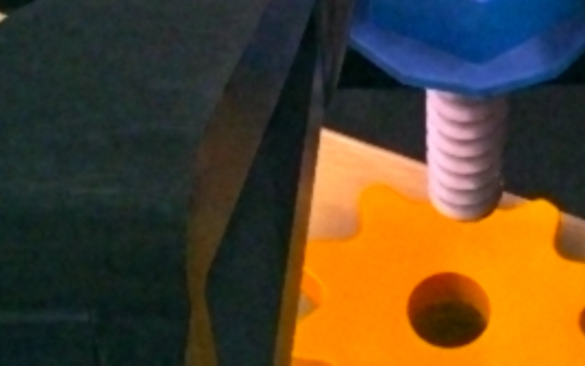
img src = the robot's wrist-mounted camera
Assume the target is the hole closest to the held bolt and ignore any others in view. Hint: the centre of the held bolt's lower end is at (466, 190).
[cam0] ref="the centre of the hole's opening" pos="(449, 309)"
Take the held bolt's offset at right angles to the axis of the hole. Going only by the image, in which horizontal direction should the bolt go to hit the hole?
Leftward

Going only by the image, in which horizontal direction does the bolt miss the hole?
Rightward

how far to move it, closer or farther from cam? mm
closer, 3.3 mm

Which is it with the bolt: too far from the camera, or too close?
Too far from the camera, 3.3 mm.

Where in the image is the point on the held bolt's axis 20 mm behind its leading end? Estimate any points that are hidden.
(468, 110)

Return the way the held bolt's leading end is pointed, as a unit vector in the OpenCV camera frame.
[0.01, 0.64, 0.77]

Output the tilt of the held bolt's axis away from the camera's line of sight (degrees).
32

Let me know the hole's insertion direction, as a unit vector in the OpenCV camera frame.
[-0.01, 0.64, 0.77]

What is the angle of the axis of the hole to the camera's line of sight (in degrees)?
27

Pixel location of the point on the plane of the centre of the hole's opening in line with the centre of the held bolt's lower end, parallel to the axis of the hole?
(461, 291)
